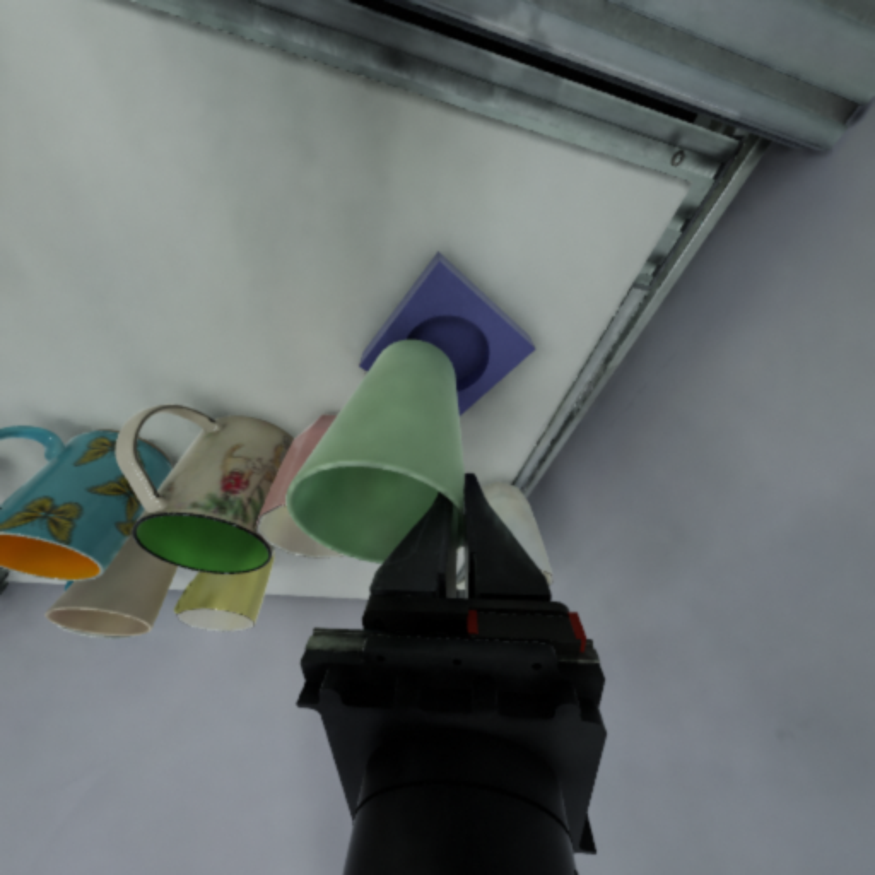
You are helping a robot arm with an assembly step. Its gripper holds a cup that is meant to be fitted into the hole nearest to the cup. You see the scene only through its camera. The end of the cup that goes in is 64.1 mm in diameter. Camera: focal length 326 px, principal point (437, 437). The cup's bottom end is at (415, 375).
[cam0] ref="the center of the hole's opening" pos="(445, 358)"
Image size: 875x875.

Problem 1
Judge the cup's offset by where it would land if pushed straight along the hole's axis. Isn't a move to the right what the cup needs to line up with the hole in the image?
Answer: Yes
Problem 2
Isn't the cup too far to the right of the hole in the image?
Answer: No
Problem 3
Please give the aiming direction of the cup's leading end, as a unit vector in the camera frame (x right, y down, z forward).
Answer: [0.10, -0.69, 0.72]
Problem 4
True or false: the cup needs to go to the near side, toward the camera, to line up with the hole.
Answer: True
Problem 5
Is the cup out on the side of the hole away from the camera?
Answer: Yes
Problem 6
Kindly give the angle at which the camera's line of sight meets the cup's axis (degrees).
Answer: 34.5°
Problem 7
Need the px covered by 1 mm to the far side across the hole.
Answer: 1.1
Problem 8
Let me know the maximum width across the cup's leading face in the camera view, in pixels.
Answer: 79 px
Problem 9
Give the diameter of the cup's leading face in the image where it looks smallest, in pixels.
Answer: 66 px
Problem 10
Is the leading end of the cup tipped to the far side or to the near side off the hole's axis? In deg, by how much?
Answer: 0.0°
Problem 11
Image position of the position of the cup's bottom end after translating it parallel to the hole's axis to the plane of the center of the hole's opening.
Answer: (415, 366)
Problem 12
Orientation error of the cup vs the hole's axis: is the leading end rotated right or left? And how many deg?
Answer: Right, 7.4°
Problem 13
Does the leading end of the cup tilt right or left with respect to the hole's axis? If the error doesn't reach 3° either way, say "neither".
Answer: Right
